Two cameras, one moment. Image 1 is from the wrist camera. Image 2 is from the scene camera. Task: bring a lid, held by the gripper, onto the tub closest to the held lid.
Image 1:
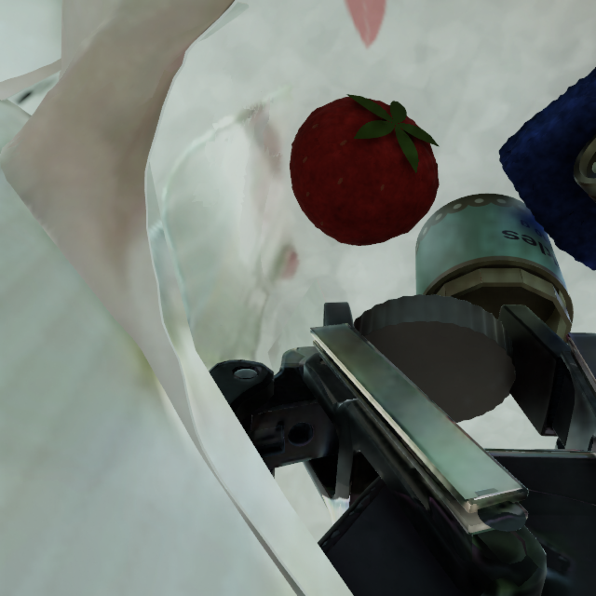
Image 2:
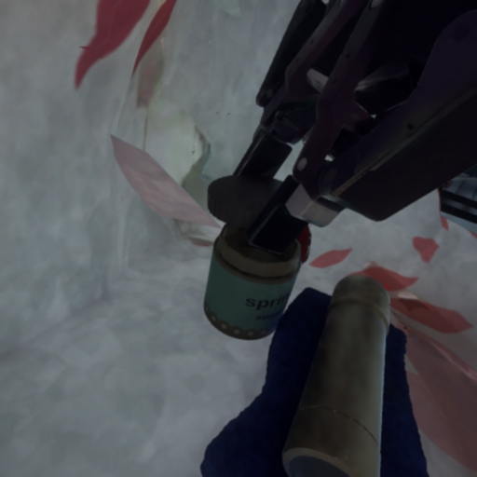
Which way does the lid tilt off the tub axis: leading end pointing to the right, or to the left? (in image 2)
Right
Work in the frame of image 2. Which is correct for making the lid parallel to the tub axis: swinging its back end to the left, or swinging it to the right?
Right
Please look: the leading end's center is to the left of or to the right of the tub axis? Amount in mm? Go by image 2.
Left, 9.0 mm
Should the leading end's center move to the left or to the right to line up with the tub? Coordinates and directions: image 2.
Right
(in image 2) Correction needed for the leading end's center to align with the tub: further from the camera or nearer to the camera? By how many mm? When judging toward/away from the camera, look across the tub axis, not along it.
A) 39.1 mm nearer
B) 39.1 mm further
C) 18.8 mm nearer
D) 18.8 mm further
C
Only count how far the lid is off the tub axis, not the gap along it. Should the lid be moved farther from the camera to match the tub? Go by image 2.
No
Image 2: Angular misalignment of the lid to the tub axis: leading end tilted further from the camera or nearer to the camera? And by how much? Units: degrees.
Further, 3 degrees
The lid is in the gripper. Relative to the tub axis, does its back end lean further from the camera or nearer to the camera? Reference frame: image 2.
Nearer
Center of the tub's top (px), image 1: (495, 338)
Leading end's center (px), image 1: (425, 351)
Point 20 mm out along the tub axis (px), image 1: (503, 387)
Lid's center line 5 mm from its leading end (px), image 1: (425, 365)
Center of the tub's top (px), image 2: (260, 239)
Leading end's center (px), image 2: (251, 206)
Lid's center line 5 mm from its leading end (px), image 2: (252, 198)
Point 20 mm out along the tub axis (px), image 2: (270, 203)
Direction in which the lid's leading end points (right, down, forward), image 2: [-0.06, 0.84, 0.54]
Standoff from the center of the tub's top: 7.9 mm
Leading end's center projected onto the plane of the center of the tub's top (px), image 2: (248, 219)
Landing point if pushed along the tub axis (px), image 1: (424, 334)
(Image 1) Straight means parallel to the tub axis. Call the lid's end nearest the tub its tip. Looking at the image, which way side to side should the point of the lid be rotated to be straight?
Left
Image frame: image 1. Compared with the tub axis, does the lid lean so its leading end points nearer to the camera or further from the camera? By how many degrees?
Nearer, 7 degrees
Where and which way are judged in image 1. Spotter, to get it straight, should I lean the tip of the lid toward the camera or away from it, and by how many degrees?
Away from the camera, 7°
